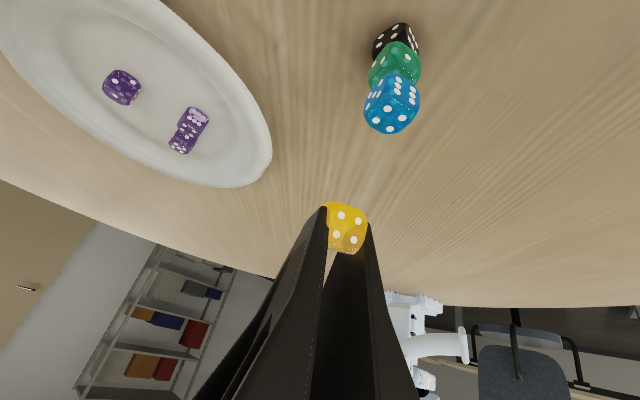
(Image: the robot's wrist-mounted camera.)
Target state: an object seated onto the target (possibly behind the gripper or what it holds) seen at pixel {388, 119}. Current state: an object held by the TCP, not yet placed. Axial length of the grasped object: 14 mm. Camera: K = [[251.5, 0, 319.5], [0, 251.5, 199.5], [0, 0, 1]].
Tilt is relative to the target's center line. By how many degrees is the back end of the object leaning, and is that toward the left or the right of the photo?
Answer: 3°, toward the left.
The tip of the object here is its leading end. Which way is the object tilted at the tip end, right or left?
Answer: Right
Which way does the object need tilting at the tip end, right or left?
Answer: Left
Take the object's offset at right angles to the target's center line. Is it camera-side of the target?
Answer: No.
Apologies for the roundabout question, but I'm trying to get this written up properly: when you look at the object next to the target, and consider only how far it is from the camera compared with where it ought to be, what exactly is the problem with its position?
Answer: It's too far from the camera
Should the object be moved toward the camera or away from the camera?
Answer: toward the camera
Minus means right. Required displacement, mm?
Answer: -10 mm
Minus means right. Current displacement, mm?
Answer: 10 mm
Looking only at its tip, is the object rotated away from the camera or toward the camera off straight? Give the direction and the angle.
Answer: Toward the camera, 15°
